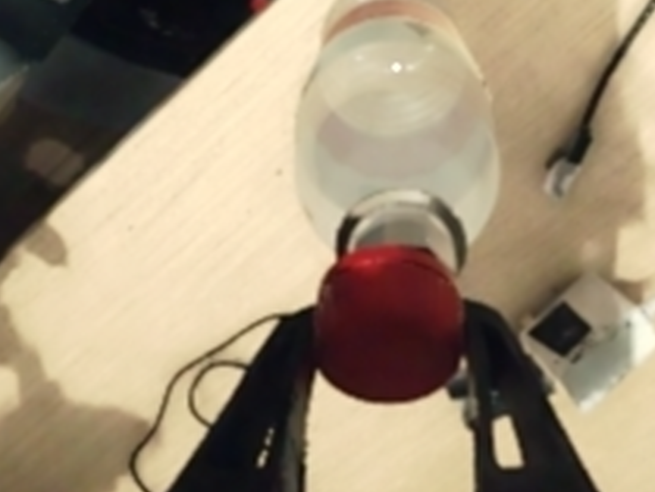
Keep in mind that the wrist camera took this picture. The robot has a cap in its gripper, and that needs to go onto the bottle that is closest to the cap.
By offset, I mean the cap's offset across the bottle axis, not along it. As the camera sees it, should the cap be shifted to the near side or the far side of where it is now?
the far side
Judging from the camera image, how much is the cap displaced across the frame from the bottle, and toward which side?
3 mm toward the left
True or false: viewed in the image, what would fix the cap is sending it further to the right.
True
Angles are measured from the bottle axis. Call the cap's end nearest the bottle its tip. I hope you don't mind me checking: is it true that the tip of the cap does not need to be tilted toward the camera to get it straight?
Yes
